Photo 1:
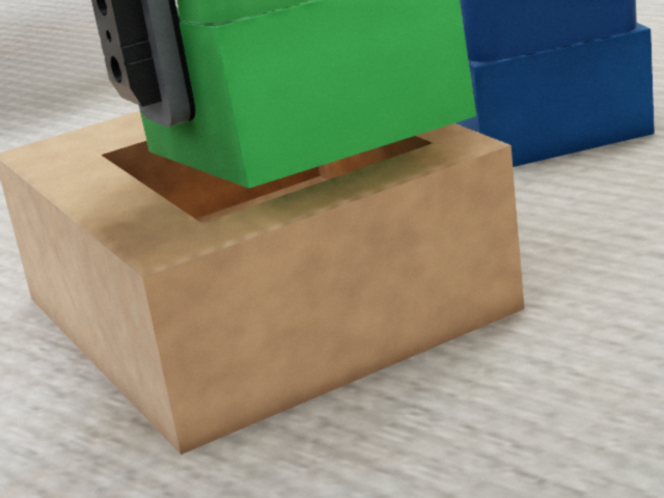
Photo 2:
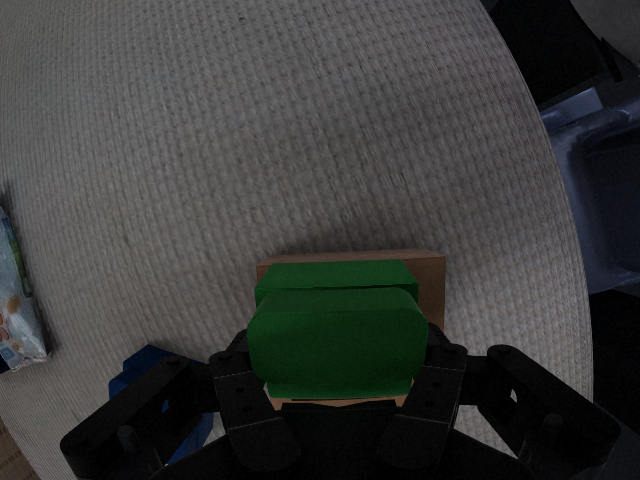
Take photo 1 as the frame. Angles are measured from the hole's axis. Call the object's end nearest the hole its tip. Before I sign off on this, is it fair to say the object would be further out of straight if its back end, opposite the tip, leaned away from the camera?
Yes

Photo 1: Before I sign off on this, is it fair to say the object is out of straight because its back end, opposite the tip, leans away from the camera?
Yes

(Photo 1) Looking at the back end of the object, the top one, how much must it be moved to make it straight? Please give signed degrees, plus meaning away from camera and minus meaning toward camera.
-7°

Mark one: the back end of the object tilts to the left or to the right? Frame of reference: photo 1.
left

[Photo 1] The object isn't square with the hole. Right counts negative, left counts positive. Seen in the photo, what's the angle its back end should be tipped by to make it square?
-2°

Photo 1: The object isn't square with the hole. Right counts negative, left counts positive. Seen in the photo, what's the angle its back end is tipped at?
2°

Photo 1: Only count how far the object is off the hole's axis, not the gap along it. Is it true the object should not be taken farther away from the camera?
No

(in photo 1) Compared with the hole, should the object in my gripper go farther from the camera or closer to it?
It should go farther from the camera.

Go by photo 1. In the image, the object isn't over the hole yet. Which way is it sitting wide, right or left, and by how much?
Right, 12.3 mm

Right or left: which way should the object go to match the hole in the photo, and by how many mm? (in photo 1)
Left, 12.3 mm
